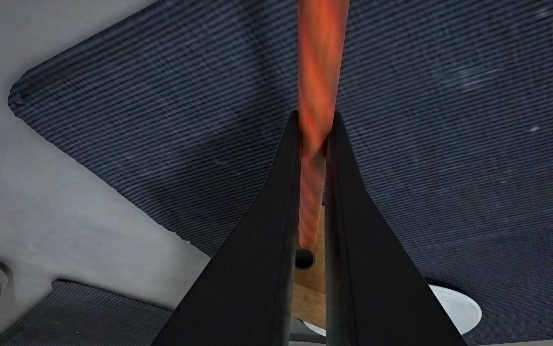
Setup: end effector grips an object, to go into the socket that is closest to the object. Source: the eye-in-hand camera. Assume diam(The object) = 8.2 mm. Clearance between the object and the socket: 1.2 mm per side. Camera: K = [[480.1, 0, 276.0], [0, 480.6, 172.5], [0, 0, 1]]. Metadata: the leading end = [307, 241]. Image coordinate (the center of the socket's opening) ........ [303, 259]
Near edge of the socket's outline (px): [303, 268]
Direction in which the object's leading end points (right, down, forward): [0.05, 0.36, 0.93]
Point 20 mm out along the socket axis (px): [303, 241]
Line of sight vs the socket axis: 26 deg
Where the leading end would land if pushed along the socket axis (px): [307, 260]
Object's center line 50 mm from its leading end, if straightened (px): [309, 182]

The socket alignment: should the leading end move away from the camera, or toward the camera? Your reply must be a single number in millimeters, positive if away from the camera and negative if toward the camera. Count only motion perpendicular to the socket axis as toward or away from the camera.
1

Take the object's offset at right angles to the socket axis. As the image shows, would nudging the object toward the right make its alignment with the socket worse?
Yes

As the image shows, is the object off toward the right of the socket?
Yes

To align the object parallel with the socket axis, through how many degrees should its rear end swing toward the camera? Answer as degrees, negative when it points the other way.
-15

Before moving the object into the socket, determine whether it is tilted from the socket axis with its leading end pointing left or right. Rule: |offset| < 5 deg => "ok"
ok
